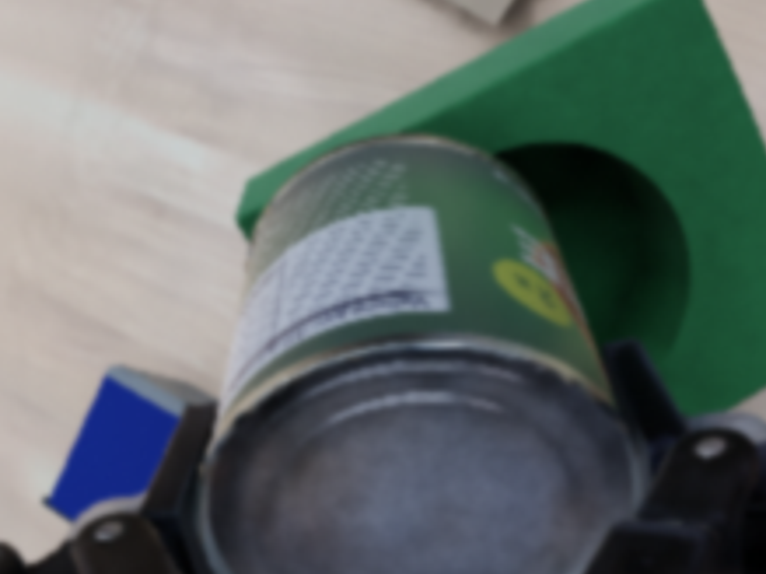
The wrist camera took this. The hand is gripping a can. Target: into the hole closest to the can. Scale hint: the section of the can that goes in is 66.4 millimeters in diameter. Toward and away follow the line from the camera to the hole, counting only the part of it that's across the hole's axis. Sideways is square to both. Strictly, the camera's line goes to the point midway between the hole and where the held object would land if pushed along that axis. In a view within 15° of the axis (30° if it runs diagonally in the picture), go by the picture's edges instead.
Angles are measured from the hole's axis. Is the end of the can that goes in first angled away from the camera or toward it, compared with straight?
toward
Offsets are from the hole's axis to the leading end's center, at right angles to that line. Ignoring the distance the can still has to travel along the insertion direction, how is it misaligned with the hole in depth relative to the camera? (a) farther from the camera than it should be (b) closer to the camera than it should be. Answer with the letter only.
b
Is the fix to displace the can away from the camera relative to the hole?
Yes
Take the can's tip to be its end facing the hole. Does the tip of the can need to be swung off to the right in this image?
No.
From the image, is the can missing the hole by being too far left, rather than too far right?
Yes
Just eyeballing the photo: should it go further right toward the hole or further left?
It should go further right.
